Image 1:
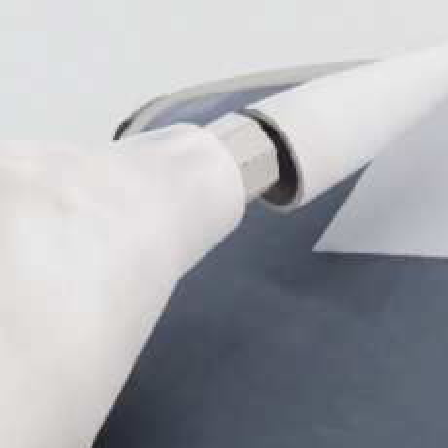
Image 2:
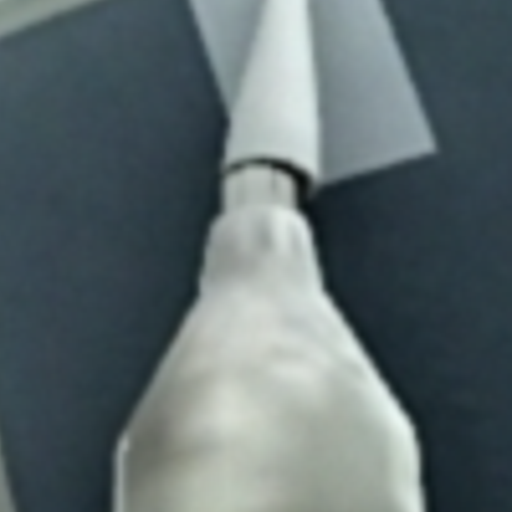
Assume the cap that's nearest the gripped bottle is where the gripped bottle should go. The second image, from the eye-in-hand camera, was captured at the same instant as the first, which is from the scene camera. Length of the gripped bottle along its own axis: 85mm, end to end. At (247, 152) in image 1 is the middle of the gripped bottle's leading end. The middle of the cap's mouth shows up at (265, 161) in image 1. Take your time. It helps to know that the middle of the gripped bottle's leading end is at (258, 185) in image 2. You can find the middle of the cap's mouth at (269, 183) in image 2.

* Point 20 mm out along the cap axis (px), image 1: (151, 219)
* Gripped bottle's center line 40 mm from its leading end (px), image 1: (20, 279)
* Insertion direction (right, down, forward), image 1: [0.70, -0.47, 0.53]
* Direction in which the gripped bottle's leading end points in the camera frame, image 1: [0.62, -0.49, 0.61]
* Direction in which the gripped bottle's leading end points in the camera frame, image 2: [0.02, -0.85, 0.53]
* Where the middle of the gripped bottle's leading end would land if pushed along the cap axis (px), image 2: (258, 178)
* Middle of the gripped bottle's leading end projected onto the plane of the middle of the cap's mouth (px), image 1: (255, 148)

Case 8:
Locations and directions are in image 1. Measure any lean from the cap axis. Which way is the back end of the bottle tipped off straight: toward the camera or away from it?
The back end is tipped toward the camera.

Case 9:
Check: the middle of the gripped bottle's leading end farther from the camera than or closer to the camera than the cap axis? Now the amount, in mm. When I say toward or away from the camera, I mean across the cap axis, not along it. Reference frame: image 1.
Farther, 0.7 mm

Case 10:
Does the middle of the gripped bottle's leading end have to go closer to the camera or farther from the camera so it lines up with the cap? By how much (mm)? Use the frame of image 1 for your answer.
Closer, 0.7 mm

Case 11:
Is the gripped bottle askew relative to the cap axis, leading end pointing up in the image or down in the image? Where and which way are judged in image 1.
Up

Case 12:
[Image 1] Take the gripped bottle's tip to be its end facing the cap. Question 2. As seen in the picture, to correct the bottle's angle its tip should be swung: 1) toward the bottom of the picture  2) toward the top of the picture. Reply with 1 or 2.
1

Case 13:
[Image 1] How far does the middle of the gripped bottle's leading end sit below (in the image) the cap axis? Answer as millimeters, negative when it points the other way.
-2.1

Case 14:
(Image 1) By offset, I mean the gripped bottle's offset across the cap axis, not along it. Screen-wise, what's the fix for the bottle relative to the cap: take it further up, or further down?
Take it further down on the screen.

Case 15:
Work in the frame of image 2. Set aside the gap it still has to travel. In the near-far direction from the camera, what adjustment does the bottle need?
Move it farther from the camera.

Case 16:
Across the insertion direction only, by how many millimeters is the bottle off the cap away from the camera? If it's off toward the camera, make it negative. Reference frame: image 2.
-1.4 mm

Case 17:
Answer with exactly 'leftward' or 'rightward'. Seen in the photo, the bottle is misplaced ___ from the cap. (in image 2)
leftward

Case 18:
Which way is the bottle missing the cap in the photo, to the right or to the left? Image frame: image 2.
It's missing it to the left.
